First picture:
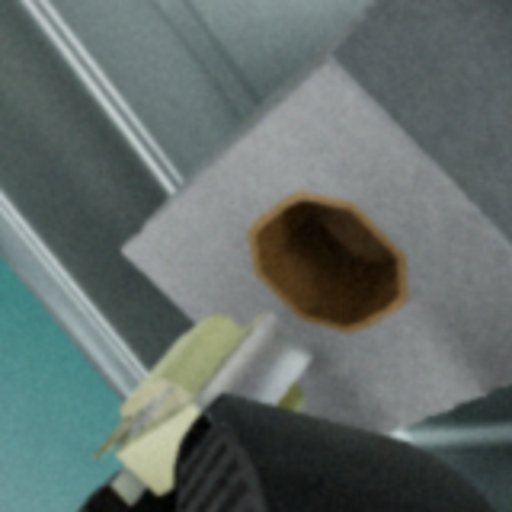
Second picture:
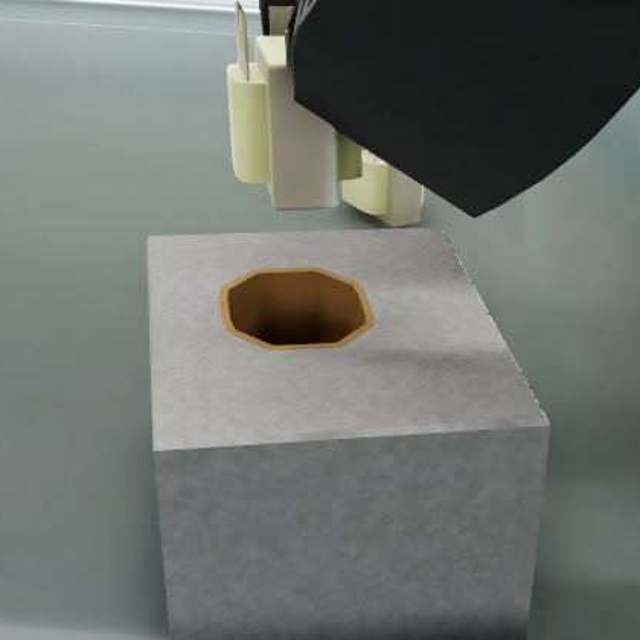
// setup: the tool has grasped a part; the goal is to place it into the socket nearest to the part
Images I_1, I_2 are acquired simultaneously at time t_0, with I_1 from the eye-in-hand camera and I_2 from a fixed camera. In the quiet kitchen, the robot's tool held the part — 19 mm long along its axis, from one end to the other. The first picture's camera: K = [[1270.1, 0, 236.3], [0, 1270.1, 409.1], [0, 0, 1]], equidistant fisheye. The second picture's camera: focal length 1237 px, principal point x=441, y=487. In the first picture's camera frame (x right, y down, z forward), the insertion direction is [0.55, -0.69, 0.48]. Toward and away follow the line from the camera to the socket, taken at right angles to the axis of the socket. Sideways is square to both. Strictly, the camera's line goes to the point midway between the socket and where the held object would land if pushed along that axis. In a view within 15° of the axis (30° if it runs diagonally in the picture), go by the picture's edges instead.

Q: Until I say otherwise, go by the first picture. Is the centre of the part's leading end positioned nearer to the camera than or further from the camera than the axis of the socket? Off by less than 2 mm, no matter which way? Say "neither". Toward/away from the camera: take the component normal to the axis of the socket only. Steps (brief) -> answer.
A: The first picture: leading end at x=249, y=360, socket at x=325, y=265
The second picture: leading end at x=297, y=189, socket at x=295, y=306
Let g be the gap along the axis, d the offset away from the first picture's camera, and s the offset to the right in the first picture
s ≈ -0.1 mm
In the first picture it looks 12.7 mm out along the axis: 0.81 g + 0.59 d = 12.7
In the second picture it looks 12.6 mm out along the axis: 0.91 g - 0.41 d + 0.12 s = 12.6
Solving: g = 14.6 mm, d = 1.5 mm
=> neither
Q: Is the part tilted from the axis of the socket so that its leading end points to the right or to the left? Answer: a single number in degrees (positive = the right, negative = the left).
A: 0
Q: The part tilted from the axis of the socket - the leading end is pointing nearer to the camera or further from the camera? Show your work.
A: If it were straight, the part would be seen about 59° from end-on
It's seen about 54° from end-on
Its back end leans 59 - 54 = 5° nearer to the camera, so its leading end points further from the camera
=> Further
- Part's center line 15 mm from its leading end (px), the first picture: x=171, y=457
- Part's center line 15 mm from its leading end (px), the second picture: x=292, y=44
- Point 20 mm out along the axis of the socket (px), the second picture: x=293, y=135
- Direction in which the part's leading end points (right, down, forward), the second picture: [-0.02, 0.88, 0.48]
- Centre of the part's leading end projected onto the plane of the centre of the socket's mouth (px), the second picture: x=299, y=311
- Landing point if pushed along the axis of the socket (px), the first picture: x=320, y=271
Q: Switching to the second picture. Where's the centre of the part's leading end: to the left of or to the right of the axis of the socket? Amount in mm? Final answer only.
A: Right, 0.4 mm
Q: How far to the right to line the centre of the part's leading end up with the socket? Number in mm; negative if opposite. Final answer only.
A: -0.4
